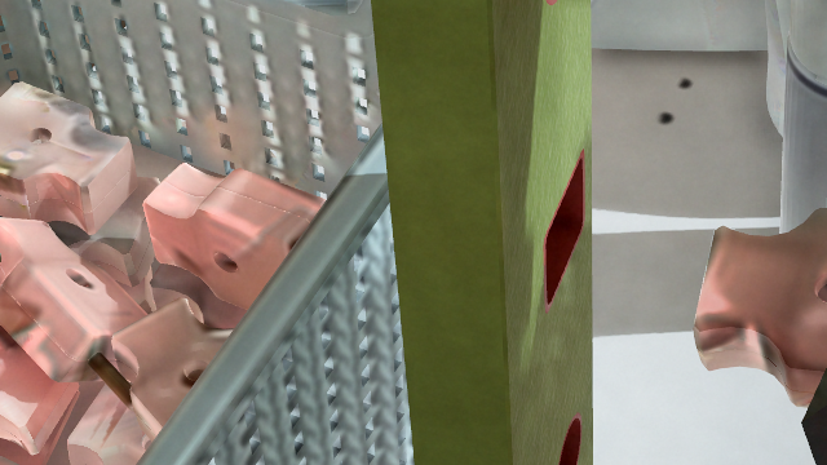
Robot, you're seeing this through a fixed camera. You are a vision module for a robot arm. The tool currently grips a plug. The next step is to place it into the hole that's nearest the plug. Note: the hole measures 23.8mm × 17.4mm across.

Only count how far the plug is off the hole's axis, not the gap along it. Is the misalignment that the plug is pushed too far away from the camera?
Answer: No

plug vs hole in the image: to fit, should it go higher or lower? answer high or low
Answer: high

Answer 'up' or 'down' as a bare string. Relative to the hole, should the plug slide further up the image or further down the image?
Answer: up

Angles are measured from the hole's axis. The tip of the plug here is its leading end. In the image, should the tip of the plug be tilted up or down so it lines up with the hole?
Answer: up

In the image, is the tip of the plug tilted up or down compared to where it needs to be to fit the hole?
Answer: down

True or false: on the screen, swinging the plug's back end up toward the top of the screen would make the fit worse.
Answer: True

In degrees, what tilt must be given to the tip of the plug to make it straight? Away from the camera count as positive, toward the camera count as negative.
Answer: -5°
